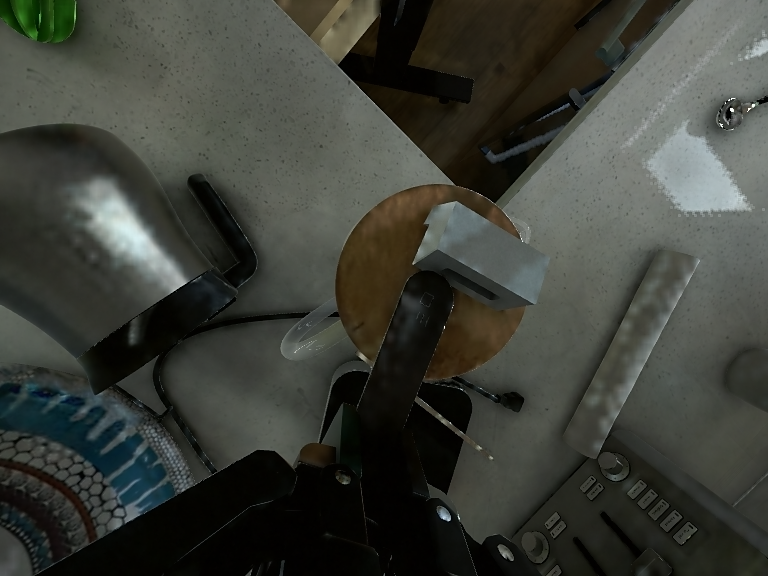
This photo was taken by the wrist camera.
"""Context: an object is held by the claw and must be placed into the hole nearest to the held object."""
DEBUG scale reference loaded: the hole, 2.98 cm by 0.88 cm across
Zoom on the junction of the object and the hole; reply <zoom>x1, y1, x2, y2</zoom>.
<zoom>300, 210, 570, 480</zoom>
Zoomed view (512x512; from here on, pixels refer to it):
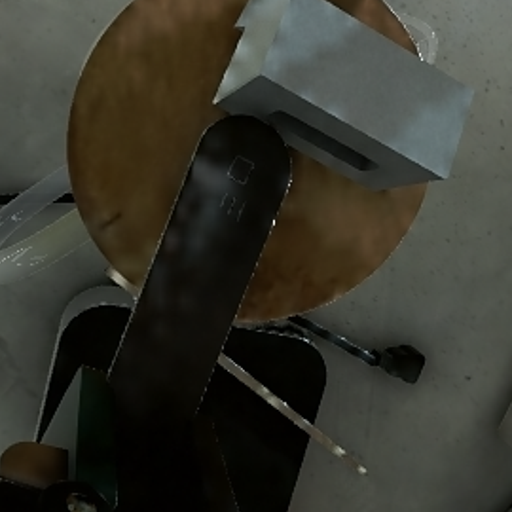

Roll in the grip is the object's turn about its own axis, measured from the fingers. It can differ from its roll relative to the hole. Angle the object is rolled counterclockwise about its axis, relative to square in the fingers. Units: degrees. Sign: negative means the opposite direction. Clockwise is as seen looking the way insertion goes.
-1

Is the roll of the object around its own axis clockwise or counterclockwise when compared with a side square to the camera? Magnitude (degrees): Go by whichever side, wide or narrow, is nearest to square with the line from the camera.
Clockwise, 19°

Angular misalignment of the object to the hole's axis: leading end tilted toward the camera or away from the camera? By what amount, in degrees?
Away, 3°

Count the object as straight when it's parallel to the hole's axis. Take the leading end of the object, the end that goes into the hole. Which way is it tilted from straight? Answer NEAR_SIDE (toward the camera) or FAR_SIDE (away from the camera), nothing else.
FAR_SIDE
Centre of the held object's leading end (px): [261, 122]
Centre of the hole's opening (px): [323, 141]
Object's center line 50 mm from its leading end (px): [182, 315]
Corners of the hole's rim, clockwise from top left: [263, 117], [280, 108], [384, 167], [362, 172]
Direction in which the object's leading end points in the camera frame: [0.39, -0.86, 0.33]
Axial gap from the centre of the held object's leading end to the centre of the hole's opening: 1.0 mm
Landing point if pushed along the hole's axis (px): [262, 118]
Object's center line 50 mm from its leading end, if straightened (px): [181, 315]
